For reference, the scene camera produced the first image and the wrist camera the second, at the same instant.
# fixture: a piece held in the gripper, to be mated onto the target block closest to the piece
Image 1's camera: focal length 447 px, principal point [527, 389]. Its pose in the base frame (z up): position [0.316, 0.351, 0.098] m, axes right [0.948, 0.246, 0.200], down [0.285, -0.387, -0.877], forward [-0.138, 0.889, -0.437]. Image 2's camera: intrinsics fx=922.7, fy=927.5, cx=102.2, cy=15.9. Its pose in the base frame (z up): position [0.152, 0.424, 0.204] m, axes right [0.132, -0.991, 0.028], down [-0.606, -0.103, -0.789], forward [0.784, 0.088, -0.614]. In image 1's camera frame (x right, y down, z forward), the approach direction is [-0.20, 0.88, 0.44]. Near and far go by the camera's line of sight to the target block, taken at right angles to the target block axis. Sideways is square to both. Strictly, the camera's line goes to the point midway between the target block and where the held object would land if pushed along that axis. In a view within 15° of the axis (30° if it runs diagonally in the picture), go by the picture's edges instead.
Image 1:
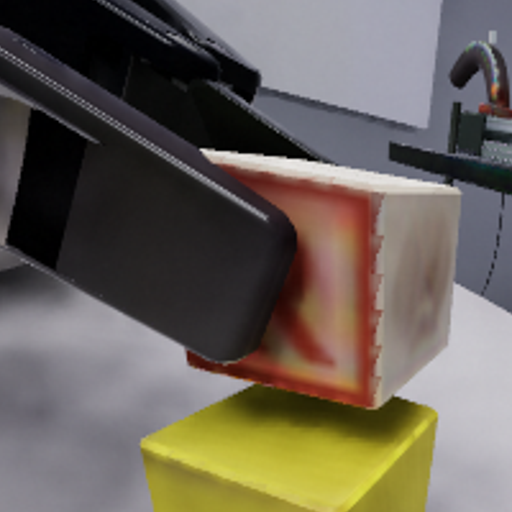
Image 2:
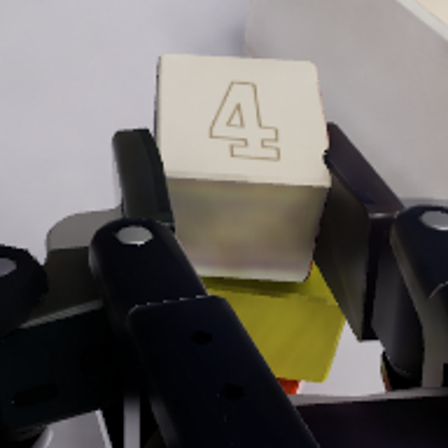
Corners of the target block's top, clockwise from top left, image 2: [200, 166], [342, 183], [354, 305], [192, 284]
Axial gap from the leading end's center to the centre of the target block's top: 6.6 mm

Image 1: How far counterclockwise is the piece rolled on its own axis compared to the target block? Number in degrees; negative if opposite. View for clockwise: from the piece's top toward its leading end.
4

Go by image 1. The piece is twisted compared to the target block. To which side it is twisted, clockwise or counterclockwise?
Counterclockwise
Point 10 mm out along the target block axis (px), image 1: [311, 362]

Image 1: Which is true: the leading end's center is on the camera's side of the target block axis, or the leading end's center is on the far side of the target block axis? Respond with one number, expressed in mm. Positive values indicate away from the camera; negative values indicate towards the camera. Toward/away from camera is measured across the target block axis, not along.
9.7
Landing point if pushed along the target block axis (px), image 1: [336, 390]
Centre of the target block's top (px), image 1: [312, 421]
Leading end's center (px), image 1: [337, 356]
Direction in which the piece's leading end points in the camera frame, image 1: [-0.15, 0.89, 0.42]
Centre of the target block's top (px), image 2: [271, 231]

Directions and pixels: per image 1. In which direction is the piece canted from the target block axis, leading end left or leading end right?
Right

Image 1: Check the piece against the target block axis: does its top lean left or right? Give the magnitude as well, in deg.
Left, 2°

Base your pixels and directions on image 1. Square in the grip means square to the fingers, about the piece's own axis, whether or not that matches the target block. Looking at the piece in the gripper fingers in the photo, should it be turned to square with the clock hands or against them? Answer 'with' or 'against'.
against

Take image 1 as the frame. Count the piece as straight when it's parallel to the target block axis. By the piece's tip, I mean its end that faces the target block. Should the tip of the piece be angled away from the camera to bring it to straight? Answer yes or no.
yes

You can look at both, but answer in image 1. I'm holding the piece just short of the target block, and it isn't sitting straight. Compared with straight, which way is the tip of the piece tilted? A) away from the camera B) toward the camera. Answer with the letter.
B
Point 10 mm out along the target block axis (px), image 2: [279, 197]
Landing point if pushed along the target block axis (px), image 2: [221, 235]
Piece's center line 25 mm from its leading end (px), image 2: [238, 126]
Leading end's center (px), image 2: [225, 214]

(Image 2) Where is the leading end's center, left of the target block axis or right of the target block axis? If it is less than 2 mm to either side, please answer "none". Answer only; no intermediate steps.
Left

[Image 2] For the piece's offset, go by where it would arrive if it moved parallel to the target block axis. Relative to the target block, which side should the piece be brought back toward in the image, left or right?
Right
